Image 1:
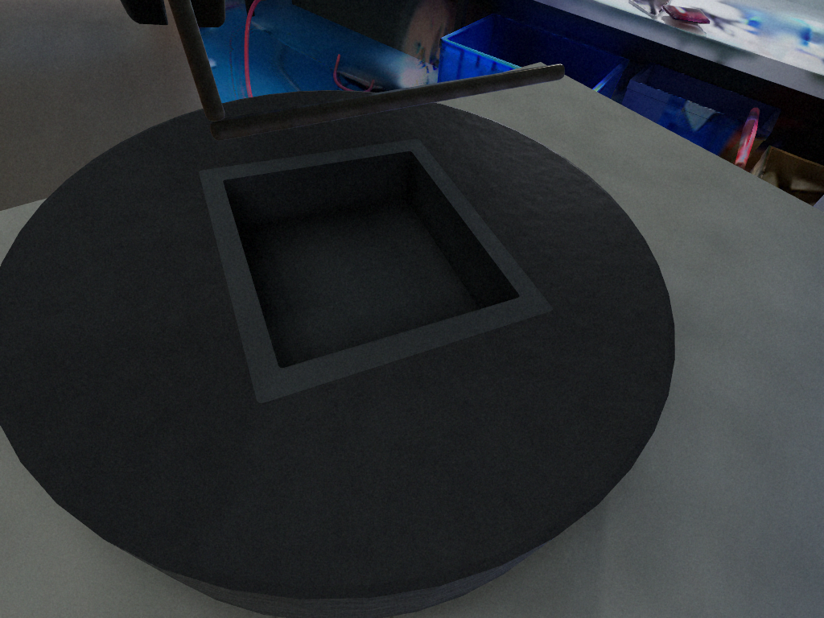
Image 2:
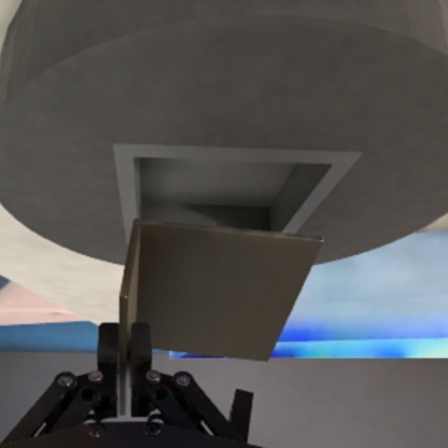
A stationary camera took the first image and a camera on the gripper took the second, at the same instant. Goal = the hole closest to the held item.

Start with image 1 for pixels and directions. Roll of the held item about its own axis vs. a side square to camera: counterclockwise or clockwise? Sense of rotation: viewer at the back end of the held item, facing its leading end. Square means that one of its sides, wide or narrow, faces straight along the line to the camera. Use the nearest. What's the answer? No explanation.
Counterclockwise
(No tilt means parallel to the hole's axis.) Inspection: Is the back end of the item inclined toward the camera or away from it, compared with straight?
The back end is inclined 25° away from the camera.
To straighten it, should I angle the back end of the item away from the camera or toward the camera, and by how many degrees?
Toward the camera, 25 degrees
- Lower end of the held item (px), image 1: [353, 110]
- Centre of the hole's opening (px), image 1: [360, 234]
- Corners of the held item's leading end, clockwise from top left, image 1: [214, 130], [417, 95], [566, 78], [214, 142]
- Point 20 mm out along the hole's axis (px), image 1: [361, 183]
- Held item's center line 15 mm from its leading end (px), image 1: [341, 44]
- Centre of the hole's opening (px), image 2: [215, 210]
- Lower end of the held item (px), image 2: [210, 297]
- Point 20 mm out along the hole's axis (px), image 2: [215, 250]
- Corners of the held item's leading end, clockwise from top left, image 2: [133, 217], [323, 235], [267, 357], [129, 342]
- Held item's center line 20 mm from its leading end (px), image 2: [211, 334]
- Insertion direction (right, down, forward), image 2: [0.05, -0.96, 0.28]
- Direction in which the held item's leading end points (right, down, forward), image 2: [0.10, -0.72, 0.69]
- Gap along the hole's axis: 42 mm
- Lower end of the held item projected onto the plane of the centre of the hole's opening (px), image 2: [211, 209]
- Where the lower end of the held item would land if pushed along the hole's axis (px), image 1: [354, 234]
